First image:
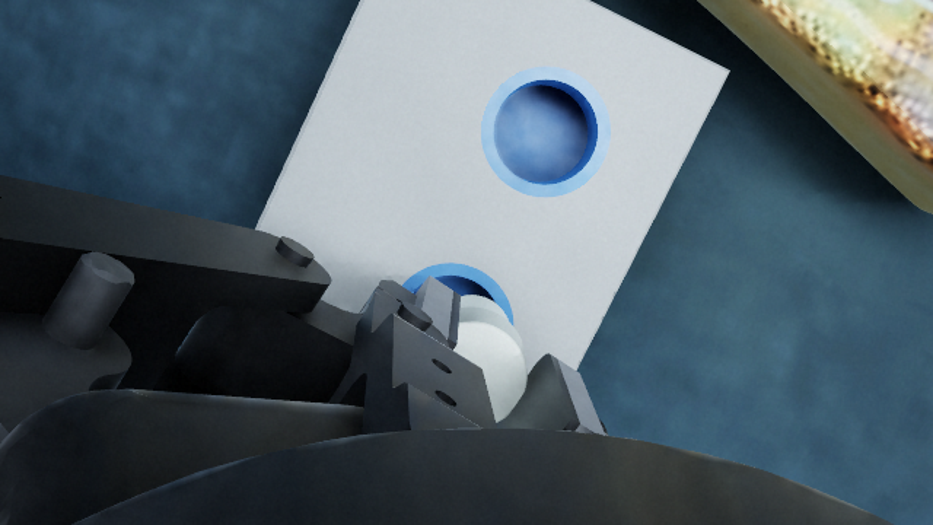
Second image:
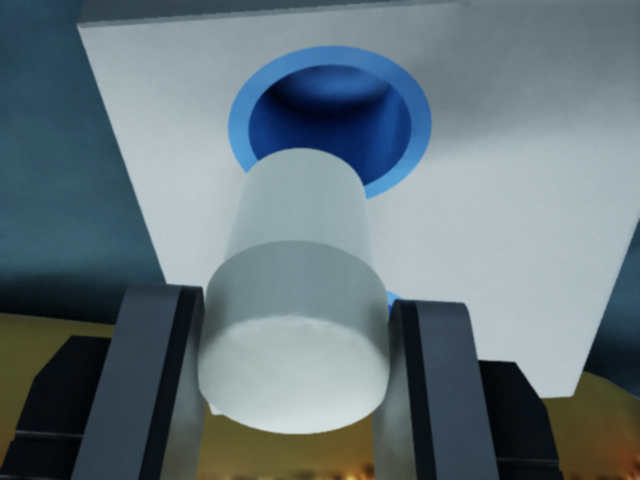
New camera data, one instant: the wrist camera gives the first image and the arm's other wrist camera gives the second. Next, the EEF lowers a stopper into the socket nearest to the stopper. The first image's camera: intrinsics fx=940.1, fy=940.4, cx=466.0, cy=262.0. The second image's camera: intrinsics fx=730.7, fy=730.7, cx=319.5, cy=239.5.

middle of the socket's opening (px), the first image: (450, 325)
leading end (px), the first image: (471, 331)
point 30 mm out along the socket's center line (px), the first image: (446, 355)
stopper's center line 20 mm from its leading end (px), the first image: (471, 360)
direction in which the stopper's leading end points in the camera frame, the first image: [0.01, -0.20, 0.98]
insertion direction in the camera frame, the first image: [0.01, -0.12, 0.99]
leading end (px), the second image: (302, 195)
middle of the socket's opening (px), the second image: (329, 133)
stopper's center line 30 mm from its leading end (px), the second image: (292, 383)
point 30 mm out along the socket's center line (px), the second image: (338, 307)
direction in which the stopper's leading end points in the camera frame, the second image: [0.02, -0.69, 0.72]
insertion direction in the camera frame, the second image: [-0.02, -0.74, 0.67]
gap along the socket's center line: 9 mm
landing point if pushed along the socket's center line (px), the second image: (302, 149)
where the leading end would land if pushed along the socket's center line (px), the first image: (471, 323)
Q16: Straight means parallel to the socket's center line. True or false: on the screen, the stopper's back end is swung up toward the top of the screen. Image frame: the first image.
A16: False
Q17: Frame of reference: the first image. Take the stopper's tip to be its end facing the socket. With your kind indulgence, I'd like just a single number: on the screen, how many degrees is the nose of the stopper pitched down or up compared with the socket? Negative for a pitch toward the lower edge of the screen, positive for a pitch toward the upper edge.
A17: +4°
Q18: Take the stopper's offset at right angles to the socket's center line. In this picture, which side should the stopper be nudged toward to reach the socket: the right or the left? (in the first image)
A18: It should be nudged toward the left.
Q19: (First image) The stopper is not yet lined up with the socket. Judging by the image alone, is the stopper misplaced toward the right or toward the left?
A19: Toward the right
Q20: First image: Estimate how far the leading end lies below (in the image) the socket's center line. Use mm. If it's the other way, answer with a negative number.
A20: 0
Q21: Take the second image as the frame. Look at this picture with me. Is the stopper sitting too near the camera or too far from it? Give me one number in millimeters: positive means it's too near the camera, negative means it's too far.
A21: -3 mm
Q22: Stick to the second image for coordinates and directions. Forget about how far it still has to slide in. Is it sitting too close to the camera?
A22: No
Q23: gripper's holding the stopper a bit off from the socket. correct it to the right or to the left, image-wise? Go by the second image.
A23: to the right
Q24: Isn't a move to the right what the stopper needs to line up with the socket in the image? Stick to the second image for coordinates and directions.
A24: Yes
